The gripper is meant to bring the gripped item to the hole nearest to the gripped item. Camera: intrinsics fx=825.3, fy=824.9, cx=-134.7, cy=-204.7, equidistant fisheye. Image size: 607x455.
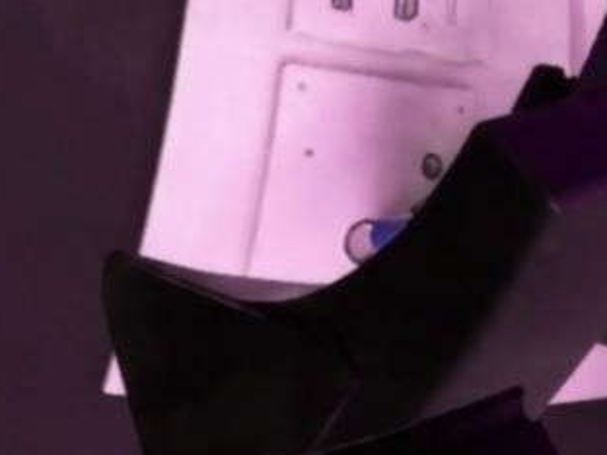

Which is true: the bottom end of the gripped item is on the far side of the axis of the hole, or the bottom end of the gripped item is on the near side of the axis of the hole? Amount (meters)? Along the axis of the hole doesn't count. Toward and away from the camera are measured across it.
0.0076 m to the far side
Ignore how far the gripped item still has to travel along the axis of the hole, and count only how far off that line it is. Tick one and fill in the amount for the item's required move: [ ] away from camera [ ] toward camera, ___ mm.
Toward camera, 7.6 mm
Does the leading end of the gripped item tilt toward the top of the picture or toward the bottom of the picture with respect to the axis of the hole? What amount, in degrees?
Hard to tell from this view: probably between 18.0 degrees up and 11.0 degrees down. I'd look again from closer, or from another side.
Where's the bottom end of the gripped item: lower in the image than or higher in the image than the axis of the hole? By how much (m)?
0.0037 m higher
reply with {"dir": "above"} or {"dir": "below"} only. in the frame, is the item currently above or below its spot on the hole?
{"dir": "above"}
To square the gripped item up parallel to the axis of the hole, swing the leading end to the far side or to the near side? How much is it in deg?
Can't tell exactly from this view: somewhere between 3.0 degrees to the near side and 26.0 degrees to the far side. A closer look or another angle would help.
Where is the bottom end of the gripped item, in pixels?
(383, 233)
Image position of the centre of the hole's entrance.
(365, 242)
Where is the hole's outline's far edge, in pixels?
(380, 241)
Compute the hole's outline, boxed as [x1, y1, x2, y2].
[349, 224, 380, 260]
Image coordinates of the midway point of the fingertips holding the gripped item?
(401, 228)
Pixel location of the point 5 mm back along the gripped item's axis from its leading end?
(389, 234)
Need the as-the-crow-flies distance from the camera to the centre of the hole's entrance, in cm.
40.7 cm
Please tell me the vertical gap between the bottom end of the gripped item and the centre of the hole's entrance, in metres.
0.0035
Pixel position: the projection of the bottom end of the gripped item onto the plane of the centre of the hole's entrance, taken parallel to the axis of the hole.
(380, 233)
